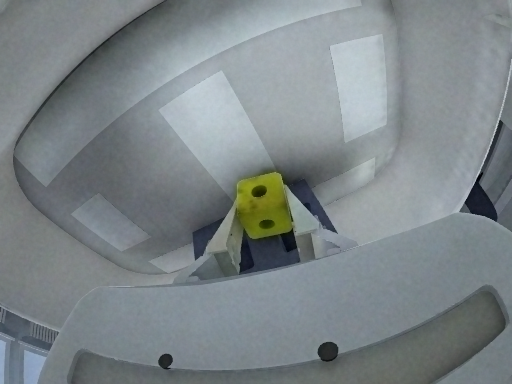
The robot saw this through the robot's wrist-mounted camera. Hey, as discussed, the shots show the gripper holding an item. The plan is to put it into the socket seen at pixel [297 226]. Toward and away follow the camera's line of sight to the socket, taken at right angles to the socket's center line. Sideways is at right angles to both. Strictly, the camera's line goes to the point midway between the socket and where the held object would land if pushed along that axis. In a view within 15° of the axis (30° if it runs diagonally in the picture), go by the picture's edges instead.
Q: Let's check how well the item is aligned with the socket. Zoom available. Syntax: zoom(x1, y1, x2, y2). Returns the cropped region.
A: zoom(210, 150, 380, 320)
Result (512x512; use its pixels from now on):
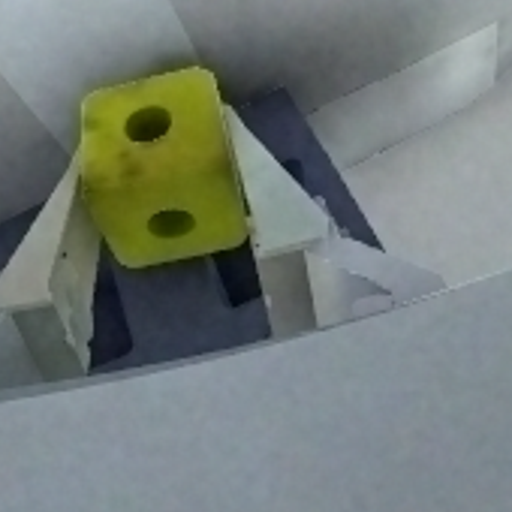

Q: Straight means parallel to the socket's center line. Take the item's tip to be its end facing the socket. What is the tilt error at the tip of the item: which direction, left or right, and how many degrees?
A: Left, 7°

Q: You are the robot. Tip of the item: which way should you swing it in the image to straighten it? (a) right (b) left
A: a

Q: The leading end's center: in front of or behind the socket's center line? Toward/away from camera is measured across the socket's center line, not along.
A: Behind

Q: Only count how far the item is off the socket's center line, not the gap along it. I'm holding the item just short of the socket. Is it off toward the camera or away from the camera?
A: It's off away from the camera.

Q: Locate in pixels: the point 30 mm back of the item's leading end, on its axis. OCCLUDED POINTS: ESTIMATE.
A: (152, 136)

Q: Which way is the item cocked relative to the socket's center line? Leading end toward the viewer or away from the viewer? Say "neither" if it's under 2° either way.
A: neither

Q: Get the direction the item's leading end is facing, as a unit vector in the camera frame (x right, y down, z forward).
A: [0.26, 0.66, 0.70]

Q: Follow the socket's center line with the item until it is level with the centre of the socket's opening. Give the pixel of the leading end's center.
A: (190, 224)

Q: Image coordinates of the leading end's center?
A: (179, 208)

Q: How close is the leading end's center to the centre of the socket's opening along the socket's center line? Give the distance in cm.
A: 0.9 cm

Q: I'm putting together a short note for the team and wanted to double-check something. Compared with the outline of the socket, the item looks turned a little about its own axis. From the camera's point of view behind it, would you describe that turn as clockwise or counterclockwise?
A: Clockwise

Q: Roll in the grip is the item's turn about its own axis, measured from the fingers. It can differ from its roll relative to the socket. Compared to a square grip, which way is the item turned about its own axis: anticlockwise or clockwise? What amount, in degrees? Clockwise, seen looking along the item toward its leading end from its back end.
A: Clockwise, 2°

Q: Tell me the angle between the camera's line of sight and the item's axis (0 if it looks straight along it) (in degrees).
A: 37°

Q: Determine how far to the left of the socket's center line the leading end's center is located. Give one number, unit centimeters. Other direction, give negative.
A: +1.7

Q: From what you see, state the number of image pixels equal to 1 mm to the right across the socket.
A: 3.7

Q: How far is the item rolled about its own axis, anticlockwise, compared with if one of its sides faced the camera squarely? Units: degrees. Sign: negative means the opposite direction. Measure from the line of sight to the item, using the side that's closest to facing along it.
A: -11

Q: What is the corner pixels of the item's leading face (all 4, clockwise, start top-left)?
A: (117, 174), (231, 148), (251, 246), (122, 273)
